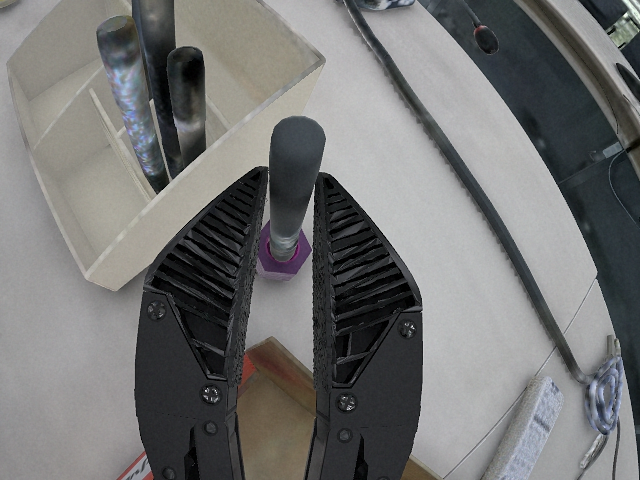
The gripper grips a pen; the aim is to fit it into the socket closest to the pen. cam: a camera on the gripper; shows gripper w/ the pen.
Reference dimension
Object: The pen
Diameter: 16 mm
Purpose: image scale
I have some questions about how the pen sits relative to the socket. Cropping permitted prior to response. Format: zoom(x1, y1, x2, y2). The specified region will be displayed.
zoom(240, 200, 340, 300)
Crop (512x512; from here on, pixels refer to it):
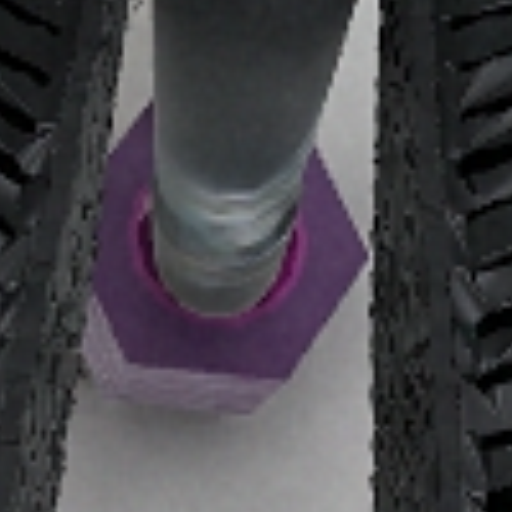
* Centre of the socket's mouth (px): [218, 237]
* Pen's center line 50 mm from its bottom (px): [229, 164]
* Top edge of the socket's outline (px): [221, 159]
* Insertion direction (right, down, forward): [-0.28, 0.29, 0.92]
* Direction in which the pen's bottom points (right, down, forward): [-0.14, 0.23, 0.96]
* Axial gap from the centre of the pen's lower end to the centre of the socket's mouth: 1.2 mm
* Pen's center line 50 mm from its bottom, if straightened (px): [302, 139]
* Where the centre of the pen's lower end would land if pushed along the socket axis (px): [214, 267]
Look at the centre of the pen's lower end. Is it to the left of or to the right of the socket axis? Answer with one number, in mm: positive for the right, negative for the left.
-0.3
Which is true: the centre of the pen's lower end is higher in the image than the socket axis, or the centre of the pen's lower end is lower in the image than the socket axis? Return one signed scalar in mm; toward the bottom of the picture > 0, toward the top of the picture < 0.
4.1
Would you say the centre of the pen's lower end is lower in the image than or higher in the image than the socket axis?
Lower
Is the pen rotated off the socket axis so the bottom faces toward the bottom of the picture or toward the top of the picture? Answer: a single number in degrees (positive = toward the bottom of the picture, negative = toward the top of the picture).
-3.6
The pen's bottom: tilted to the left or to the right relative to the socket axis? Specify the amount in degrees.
Right, 8.3°
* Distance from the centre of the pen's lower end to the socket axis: 4.1 mm
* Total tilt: 9.1°
